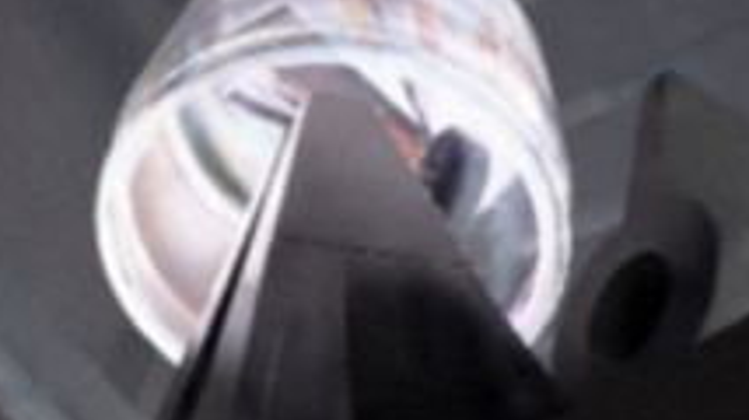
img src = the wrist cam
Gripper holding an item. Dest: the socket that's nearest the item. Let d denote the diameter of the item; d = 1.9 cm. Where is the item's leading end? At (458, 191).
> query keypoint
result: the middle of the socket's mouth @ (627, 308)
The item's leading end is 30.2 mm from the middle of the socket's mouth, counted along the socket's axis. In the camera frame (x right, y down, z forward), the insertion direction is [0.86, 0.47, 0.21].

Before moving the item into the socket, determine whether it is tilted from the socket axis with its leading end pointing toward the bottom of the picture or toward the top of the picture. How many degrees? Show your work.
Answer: Leading end at (458, 191)
30 mm back along its center line: (285, 118)
If it were straight, that would be at (292, 99)
The difference has a component of 19.9 px toward the bottom of the picture
At about 6.68 px/mm, that's 19.9 / 6.68 = 3.0 mm
Its tail end leans asin(3.0 / 30) = 6° that way, so its leading end points toward the top of the picture
Answer: up, 6°
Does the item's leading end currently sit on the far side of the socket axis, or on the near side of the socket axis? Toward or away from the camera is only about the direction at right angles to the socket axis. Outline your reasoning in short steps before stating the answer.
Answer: Leading end at (458, 191), socket at (627, 308)
Gap along the axis ≈ 30.2 mm
Pushed straight in, it lands at (612, 276)
Its miss has a component of 28.0 px to the far side
Scale that way ≈ 3.19 px/mm
Offset = 28.0 / 3.19 = 8.8 mm
Answer: far side
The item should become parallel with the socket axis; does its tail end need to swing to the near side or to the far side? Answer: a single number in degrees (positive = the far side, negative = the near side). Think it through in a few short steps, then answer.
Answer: If it were straight, the item would be seen about 72° from end-on
It's seen about 67° from end-on
Its tail end leans 72 - 67 = 5° to the near side, so its leading end points to the far side
Answer: 5
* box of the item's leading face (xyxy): [428, 136, 492, 248]
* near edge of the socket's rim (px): (658, 326)
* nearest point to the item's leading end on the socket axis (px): (464, 219)
